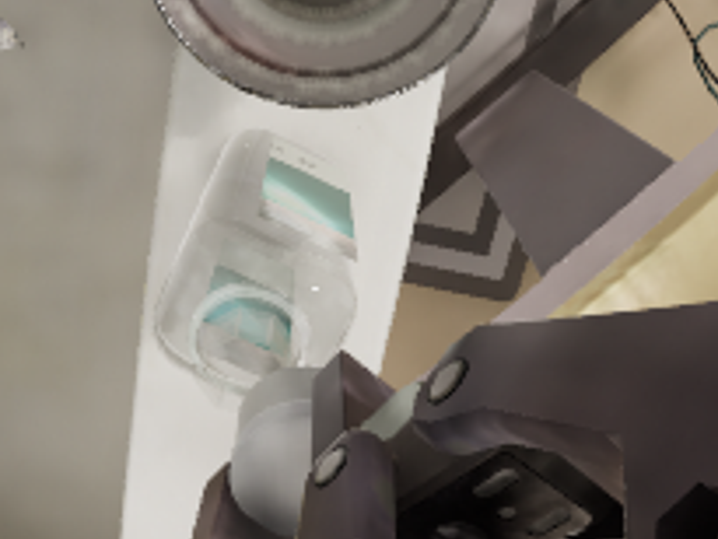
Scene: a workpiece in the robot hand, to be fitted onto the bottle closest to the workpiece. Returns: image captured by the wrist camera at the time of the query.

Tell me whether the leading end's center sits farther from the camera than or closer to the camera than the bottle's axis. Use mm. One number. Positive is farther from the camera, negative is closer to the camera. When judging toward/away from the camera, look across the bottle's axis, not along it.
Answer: 3.7

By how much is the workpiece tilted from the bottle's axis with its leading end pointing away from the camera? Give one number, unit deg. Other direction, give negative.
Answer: 4

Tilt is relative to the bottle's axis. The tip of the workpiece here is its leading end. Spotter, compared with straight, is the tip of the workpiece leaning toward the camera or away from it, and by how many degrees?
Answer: Away from the camera, 4°
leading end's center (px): (303, 423)
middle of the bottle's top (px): (243, 375)
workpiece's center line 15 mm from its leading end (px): (303, 468)
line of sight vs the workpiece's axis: 29°
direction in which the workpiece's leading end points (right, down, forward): [0.02, -0.18, 0.98]
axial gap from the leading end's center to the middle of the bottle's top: 8.8 mm
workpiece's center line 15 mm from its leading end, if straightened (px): (301, 474)
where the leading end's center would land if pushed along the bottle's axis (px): (304, 398)
